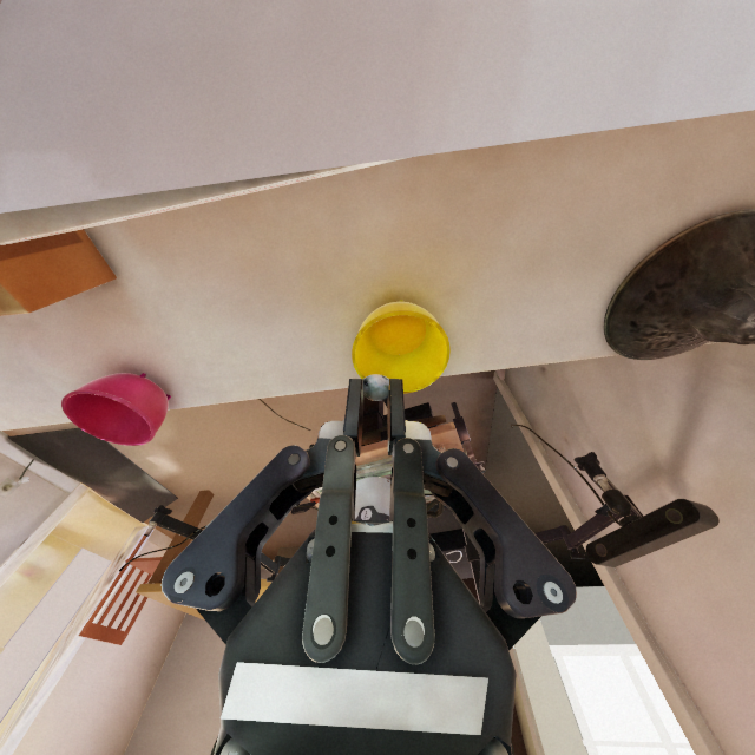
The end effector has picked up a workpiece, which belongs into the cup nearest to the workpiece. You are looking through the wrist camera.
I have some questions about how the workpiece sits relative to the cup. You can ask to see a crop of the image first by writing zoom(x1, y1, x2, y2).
zoom(290, 220, 510, 440)
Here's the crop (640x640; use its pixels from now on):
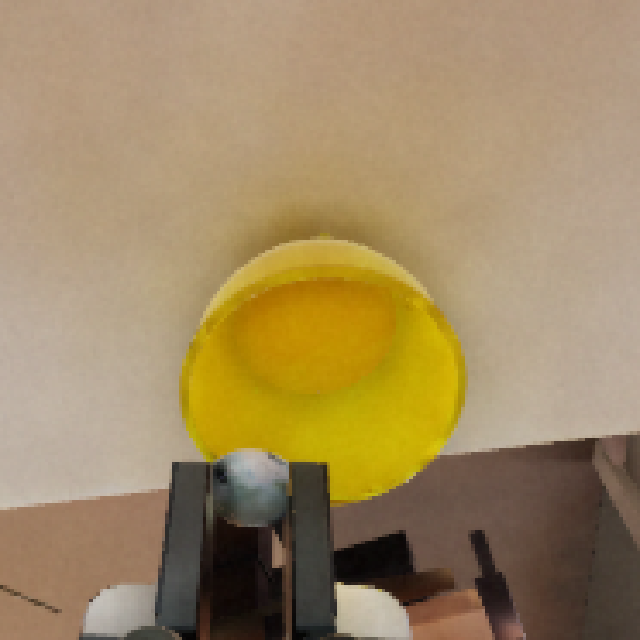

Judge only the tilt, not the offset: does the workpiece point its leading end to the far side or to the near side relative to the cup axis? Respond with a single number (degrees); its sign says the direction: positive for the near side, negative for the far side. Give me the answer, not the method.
3.6

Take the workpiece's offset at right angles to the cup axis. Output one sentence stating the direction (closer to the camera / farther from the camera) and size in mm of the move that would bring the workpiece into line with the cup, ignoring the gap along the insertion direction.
Move it 10 mm closer to the camera.

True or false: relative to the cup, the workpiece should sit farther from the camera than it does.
False

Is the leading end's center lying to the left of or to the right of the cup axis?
left

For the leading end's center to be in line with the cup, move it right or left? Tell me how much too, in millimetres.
15 mm right

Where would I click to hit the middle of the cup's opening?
(321, 400)

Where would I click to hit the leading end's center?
(252, 477)

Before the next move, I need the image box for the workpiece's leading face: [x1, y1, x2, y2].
[208, 444, 295, 507]

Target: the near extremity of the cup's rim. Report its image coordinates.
(322, 278)

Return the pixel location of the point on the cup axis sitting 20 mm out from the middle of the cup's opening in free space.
(327, 461)

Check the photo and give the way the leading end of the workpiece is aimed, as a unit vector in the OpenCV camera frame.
[0.02, -0.67, 0.74]

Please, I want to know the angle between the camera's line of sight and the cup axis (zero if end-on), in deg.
34.4

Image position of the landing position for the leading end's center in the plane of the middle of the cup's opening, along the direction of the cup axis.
(252, 441)
